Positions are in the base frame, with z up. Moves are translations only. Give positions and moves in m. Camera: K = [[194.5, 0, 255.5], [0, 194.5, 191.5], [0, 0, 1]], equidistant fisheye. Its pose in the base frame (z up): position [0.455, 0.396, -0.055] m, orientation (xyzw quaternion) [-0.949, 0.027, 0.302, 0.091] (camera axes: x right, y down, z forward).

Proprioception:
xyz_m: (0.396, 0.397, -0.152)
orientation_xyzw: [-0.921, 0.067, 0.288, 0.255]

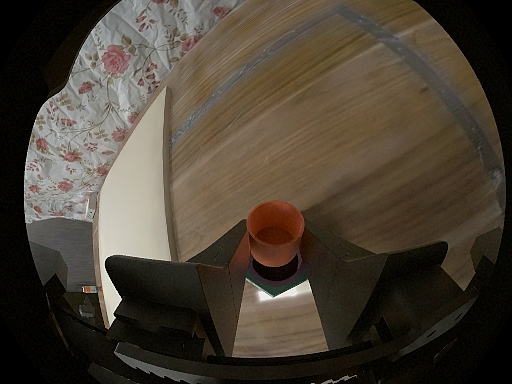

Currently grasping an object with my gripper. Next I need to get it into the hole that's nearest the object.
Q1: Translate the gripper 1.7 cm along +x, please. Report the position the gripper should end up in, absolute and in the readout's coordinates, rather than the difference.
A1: (0.413, 0.397, -0.152)
